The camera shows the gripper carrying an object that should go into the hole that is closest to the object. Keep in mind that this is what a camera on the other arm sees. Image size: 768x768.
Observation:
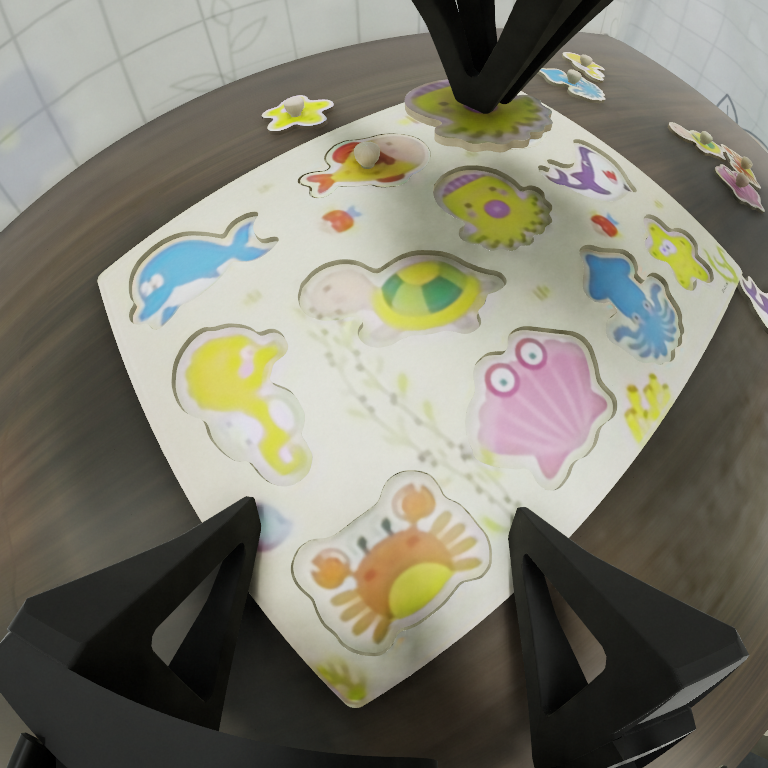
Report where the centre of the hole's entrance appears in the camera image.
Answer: x=495, y=204
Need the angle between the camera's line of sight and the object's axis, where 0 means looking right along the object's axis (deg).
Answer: 64°
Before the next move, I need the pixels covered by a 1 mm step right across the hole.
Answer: 2.1
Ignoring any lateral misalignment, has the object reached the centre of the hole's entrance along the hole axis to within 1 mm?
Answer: no
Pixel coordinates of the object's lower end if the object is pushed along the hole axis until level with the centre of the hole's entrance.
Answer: x=462, y=197
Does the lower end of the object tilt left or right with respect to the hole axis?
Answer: right
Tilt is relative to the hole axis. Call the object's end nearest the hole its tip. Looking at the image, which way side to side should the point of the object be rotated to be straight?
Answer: Left
